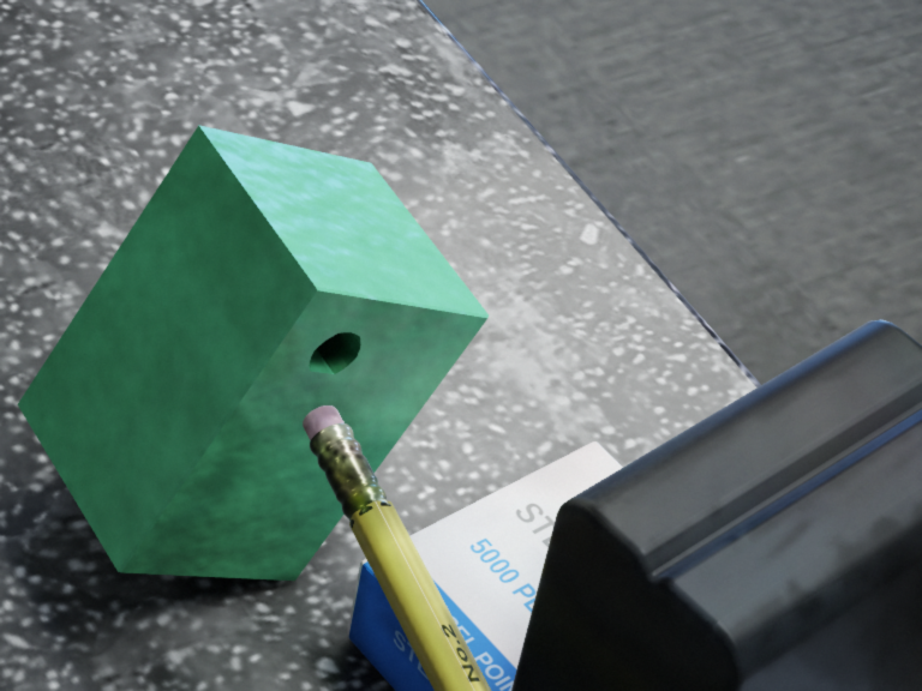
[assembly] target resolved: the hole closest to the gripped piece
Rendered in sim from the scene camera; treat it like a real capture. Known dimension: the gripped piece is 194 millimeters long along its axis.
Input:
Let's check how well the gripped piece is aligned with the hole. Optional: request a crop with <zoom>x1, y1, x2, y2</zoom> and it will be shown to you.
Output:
<zoom>190, 300, 480, 590</zoom>
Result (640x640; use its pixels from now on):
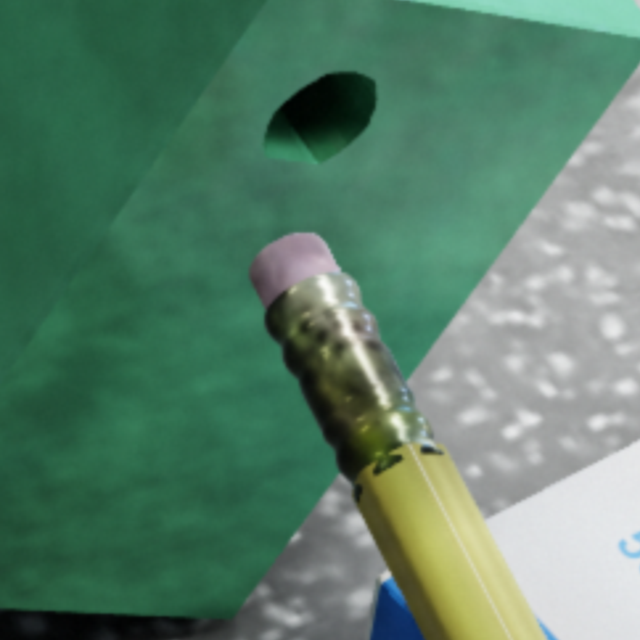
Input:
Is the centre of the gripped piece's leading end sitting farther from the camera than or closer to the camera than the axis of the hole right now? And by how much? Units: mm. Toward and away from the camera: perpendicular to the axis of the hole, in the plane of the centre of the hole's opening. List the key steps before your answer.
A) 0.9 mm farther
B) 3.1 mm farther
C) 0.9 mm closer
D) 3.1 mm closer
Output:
Leading end at (283, 253), hole at (320, 120)
Gap along the axis ≈ 7.2 mm
Pushed straight in, it lands at (237, 187)
Its miss has a component of 7.2 px farther from the camera
Scale that way ≈ 7.73 px/mm
Offset = 7.2 / 7.73 = 0.9 mm
So: A
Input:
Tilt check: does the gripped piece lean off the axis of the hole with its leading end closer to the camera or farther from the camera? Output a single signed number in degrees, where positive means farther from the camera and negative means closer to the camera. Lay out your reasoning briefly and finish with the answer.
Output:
Leading end at (283, 253)
30 mm back along its center line: (456, 585)
If it were straight, that would be at (483, 541)
The difference has a component of 24.5 px farther from the camera
At about 7.18 px/mm, that's 24.5 / 7.18 = 3.4 mm
Its tail end leans asin(3.4 / 30) = 7° that way, so its leading end points closer to the camera
So: -7
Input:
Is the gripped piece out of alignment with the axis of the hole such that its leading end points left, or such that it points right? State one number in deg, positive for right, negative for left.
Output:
6
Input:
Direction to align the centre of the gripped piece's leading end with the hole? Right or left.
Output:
Right
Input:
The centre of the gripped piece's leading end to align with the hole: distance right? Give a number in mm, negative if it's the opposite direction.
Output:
7.9
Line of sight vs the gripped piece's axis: 63°
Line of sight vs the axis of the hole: 55°
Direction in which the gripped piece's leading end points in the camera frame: [-0.44, -0.77, 0.46]
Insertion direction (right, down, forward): [-0.50, -0.66, 0.55]
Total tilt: 9°
